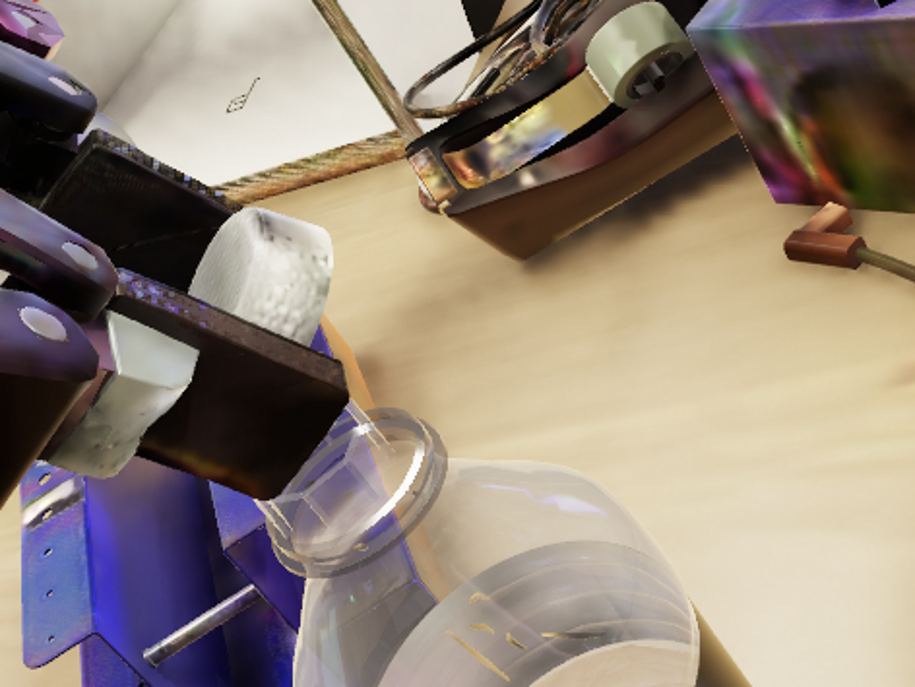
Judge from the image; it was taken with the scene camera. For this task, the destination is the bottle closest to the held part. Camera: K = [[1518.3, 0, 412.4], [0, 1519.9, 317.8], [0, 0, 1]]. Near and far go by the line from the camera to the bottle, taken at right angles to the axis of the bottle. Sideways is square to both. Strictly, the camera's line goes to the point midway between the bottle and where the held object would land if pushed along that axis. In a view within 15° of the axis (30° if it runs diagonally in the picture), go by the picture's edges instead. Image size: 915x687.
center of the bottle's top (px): [303, 449]
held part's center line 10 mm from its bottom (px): [224, 289]
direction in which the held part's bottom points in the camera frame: [0.84, 0.32, 0.43]
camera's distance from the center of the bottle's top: 22.0 cm
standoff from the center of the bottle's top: 14.8 mm
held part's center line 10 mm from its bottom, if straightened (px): [248, 262]
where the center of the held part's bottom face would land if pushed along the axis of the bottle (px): [341, 381]
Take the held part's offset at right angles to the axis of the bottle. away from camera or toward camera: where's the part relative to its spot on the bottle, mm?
away from camera, 8.0 mm
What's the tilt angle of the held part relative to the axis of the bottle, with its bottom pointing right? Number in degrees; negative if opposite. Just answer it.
29
